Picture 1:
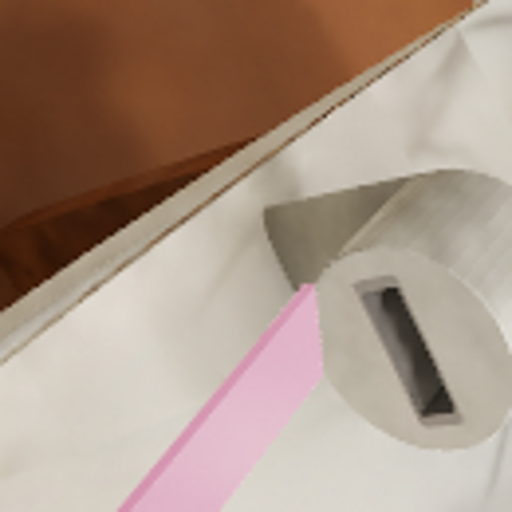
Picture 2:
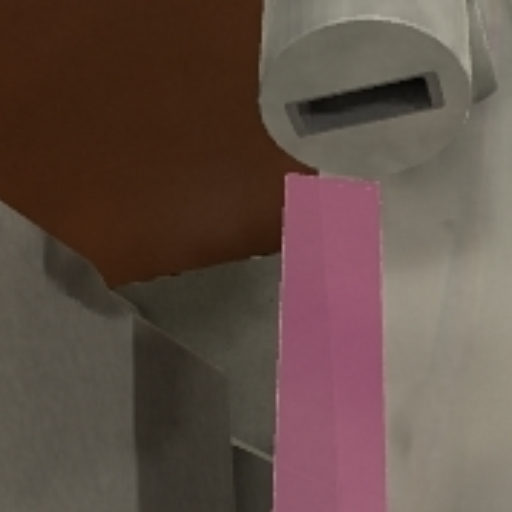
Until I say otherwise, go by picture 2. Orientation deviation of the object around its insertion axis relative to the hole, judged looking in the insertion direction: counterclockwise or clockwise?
clockwise
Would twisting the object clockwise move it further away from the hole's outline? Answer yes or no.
Yes
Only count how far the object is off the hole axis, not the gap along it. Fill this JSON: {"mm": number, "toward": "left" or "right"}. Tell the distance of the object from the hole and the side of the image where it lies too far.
{"mm": 6, "toward": "left"}
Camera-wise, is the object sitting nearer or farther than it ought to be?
farther
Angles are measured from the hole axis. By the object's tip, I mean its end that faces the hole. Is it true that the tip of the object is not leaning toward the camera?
Yes
